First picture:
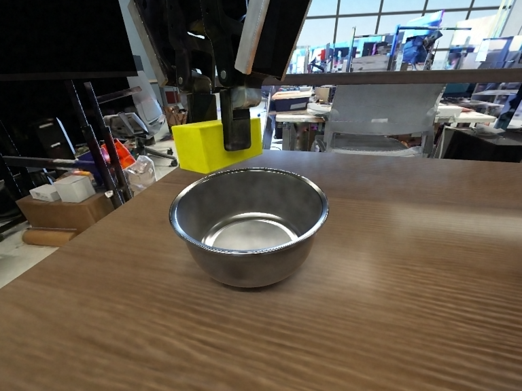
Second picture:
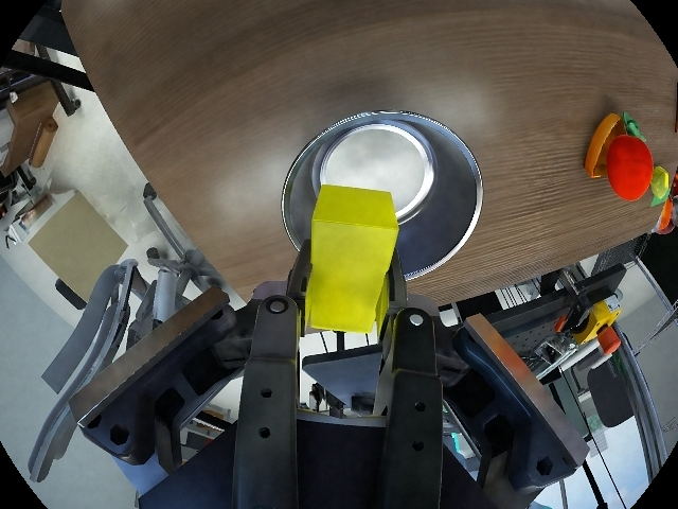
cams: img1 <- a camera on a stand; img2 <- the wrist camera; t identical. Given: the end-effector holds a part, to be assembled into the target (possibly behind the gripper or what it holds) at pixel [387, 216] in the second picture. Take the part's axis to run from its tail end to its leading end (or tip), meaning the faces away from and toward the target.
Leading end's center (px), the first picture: [224, 161]
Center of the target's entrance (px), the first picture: [249, 197]
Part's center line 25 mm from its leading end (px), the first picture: [220, 127]
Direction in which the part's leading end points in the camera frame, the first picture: [0.06, 0.92, 0.39]
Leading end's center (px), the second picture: [349, 244]
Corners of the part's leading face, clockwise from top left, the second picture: [322, 183], [391, 190], [370, 290], [317, 285]
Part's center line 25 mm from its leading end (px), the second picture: [347, 280]
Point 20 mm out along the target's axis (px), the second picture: [393, 239]
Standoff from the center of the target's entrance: 25 mm
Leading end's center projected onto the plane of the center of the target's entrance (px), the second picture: [347, 214]
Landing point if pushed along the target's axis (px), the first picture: [228, 190]

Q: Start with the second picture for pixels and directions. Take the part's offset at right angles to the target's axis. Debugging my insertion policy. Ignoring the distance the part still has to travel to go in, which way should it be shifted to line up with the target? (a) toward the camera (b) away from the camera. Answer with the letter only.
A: b

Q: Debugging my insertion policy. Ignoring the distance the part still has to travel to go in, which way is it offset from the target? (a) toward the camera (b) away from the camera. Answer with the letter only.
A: a

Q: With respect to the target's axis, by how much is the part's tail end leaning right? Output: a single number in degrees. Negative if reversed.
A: -4

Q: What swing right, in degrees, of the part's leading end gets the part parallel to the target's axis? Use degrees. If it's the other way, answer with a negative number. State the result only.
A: -4
